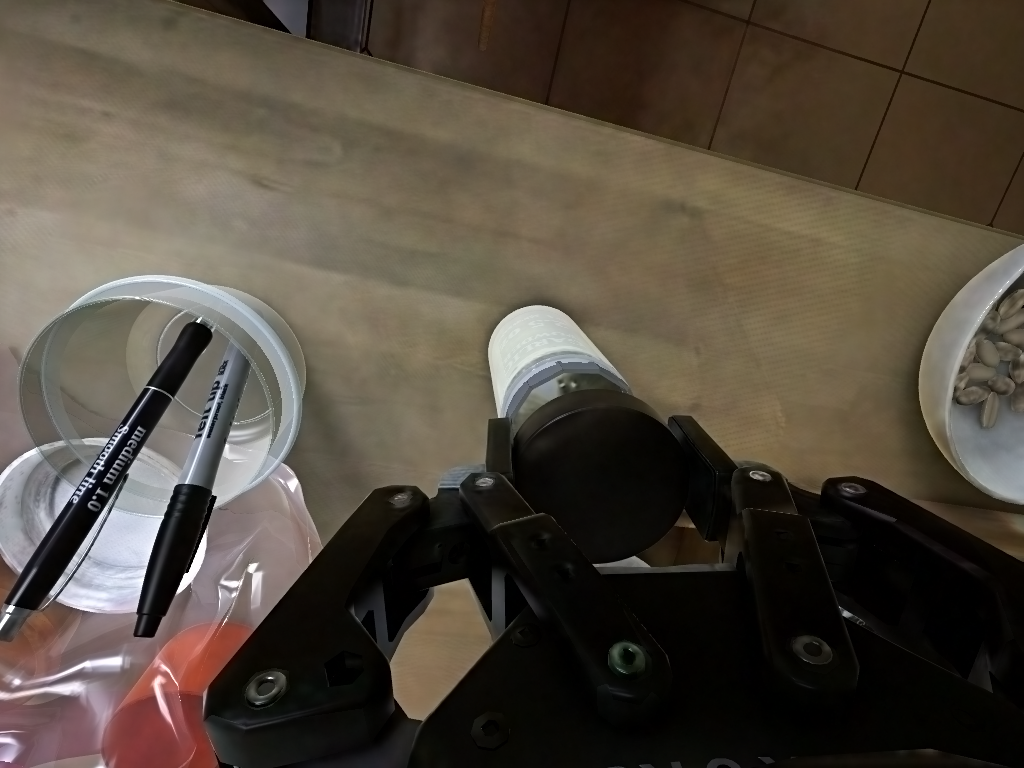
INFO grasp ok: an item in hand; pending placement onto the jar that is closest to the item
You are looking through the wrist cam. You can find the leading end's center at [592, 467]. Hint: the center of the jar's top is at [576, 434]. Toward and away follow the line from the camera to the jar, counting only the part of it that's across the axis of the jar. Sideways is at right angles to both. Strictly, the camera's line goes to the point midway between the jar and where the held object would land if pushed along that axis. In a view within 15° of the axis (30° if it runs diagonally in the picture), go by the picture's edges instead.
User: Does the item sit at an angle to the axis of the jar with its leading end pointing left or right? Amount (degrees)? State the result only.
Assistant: 4 degrees right

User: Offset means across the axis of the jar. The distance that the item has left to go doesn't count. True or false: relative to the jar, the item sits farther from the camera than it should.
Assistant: True

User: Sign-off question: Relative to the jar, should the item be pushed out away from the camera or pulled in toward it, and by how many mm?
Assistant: In toward the camera, 4 mm

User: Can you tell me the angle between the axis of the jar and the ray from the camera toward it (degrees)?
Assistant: 27

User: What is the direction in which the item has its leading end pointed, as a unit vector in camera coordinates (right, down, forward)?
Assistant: [-0.04, -0.34, 0.94]

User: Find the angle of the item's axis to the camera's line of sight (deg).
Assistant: 31

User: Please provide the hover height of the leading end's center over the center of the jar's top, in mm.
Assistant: 16

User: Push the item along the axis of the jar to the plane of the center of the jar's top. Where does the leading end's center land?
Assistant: [580, 445]

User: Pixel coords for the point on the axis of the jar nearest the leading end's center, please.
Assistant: [588, 455]

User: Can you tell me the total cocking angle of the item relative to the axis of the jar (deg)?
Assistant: 4
